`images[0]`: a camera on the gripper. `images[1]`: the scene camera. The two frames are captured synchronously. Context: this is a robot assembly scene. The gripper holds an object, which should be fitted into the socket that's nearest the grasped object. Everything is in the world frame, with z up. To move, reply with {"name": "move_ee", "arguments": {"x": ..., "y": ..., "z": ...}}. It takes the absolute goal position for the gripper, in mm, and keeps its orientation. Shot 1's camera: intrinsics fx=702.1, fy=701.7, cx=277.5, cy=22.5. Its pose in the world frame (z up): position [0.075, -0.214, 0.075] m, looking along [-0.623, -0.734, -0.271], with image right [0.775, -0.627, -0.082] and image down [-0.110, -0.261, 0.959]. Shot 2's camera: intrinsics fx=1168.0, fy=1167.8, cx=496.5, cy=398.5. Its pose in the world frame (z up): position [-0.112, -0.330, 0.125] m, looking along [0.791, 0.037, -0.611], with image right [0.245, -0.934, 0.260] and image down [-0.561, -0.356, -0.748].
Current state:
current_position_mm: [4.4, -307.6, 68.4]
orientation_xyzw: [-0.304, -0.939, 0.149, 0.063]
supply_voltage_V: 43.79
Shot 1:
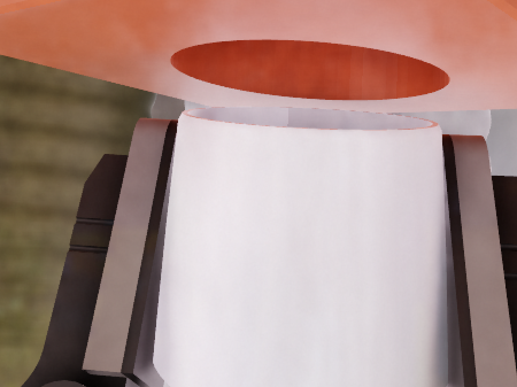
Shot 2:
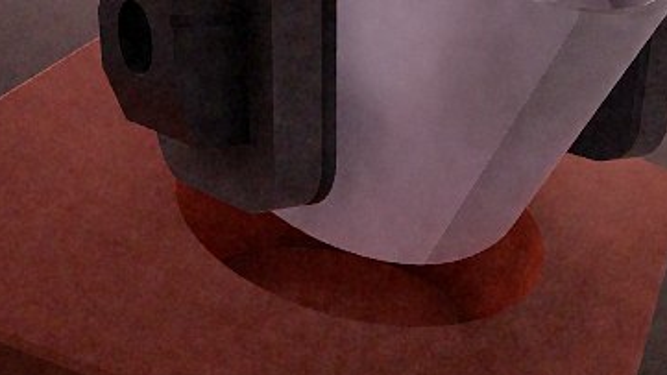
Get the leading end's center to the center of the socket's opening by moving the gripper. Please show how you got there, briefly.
Now at [4.4, -307.6, 68.4]
Move by [-2.7, -2.6, -7.1]
x: 4.4 - 2.7 = 1.7
y: -307.6 - 2.6 = -310.2
z: 68.4 - 7.1 = 61.3
Final answer: {"name": "move_ee", "arguments": {"x": 1.7, "y": -310.2, "z": 61.3}}
